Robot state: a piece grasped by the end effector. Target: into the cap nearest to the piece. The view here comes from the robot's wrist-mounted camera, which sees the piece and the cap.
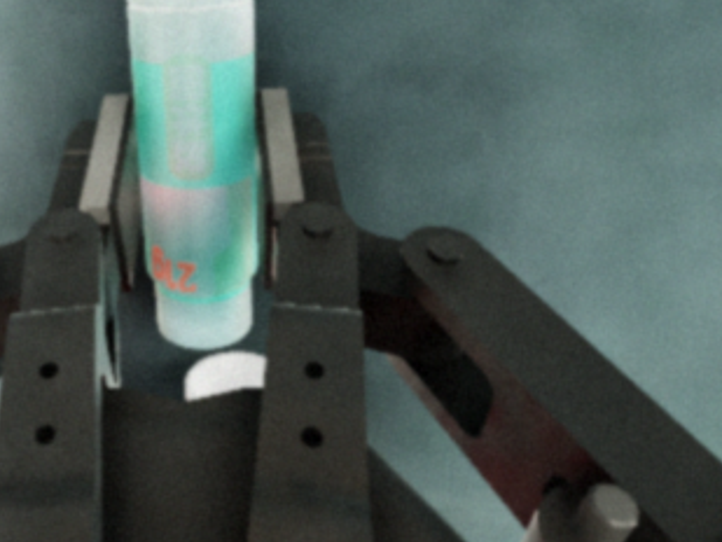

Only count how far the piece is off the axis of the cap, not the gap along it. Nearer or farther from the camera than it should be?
nearer

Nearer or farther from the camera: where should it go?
farther

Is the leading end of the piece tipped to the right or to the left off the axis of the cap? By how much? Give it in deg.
Left, 1°
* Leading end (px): x=204, y=322
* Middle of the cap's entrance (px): x=235, y=380
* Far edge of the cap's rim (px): x=233, y=354
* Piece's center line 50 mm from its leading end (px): x=195, y=113
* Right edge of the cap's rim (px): x=282, y=379
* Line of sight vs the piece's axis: 57°
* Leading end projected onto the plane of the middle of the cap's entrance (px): x=208, y=387
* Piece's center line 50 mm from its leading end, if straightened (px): x=192, y=112
